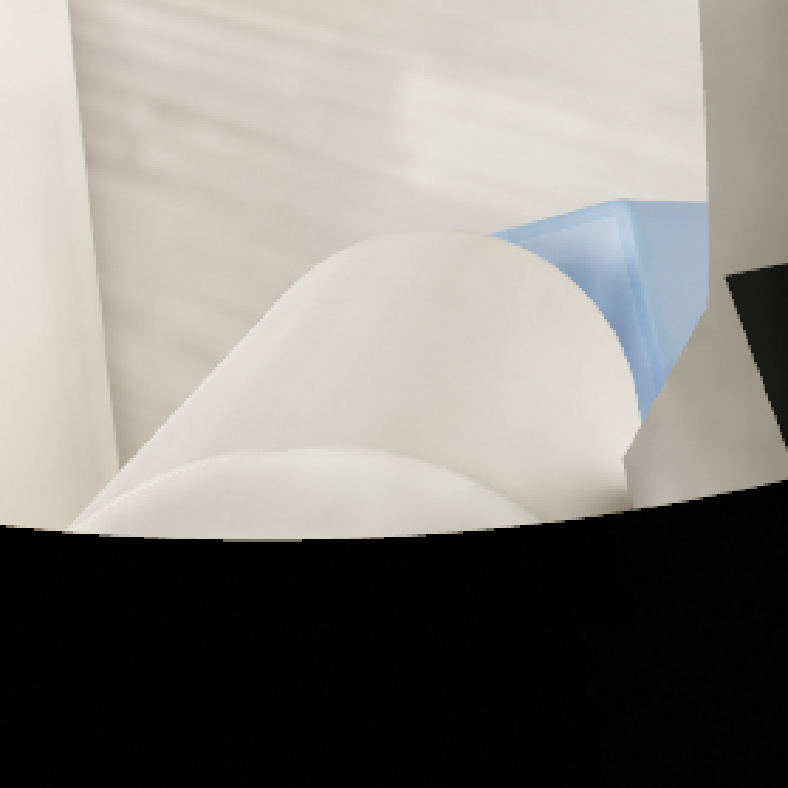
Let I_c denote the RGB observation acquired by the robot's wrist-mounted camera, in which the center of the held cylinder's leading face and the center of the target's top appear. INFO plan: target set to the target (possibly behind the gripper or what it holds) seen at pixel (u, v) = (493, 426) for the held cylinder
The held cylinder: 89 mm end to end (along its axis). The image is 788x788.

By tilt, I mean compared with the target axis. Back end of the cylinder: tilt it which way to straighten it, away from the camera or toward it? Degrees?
Away from the camera, 23°
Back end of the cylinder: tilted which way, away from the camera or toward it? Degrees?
Toward the camera, 23°
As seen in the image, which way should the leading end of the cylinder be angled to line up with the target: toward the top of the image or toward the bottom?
bottom
